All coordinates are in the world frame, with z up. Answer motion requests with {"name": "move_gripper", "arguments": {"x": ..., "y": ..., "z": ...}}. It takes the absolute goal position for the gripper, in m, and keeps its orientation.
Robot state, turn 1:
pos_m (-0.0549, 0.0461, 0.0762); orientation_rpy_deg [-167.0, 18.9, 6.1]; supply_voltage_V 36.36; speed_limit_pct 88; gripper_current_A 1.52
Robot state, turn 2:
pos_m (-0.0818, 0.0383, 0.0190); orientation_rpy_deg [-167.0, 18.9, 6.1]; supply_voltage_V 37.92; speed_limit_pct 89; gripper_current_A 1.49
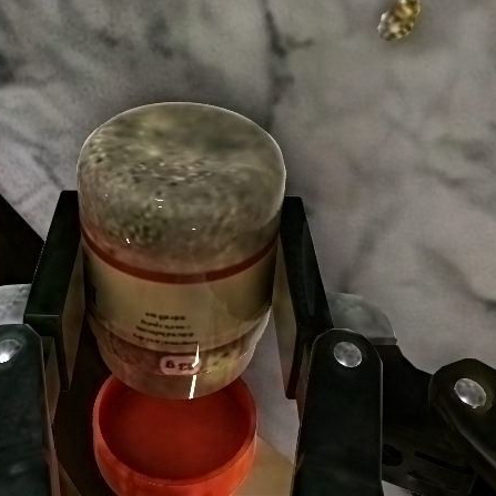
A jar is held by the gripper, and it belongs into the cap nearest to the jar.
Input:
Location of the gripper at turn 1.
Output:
(-0.0549, 0.0461, 0.0762)

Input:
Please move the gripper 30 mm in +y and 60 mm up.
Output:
{"name": "move_gripper", "arguments": {"x": -0.0818, "y": 0.0683, "z": 0.0790}}

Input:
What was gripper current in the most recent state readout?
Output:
1.49 A
